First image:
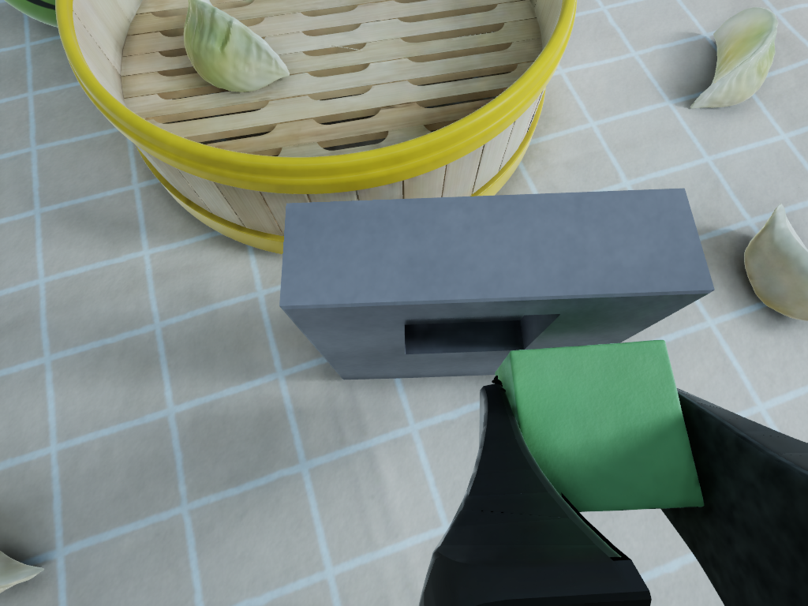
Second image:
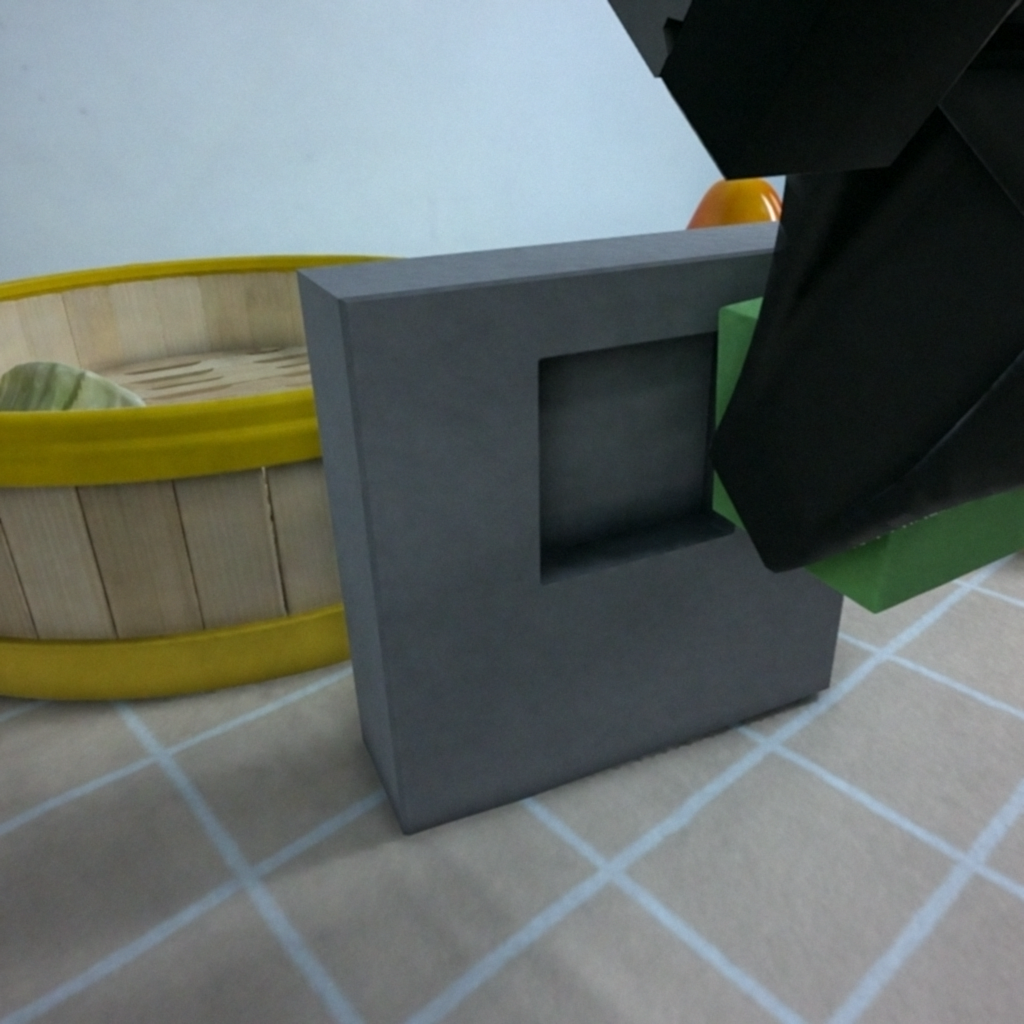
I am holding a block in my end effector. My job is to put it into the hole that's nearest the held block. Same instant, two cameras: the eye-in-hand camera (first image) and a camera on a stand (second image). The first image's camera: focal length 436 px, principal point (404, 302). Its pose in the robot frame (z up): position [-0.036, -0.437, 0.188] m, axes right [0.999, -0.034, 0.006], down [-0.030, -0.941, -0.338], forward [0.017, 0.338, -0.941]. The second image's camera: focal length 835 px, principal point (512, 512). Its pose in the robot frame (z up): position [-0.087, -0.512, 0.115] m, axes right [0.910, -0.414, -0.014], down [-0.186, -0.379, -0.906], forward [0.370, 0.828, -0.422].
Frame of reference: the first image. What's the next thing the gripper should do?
Swing the block's rear end 2° toward the viewer, pivoting on its leading end. Twist it 5° clockwise, as seen from its rear end. Shift the block 0.025 m to the left and 0.005 m away from the viewer. Then guide it straight in.
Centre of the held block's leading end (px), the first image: (567, 357)
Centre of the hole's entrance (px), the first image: (471, 337)
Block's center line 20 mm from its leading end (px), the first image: (580, 437)
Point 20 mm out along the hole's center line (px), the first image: (478, 407)
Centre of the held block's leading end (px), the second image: (801, 387)
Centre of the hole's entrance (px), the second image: (646, 456)
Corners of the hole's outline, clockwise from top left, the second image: (535, 358), (753, 324), (734, 534), (540, 586)
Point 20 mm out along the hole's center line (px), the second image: (721, 501)
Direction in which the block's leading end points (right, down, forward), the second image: [-0.43, -0.41, 0.80]
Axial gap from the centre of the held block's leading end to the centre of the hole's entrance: 0.009 m
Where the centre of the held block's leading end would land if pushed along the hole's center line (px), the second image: (762, 373)
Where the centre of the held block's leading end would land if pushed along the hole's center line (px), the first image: (561, 323)

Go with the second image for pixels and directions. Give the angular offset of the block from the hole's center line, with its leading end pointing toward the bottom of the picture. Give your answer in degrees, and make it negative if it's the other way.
-1
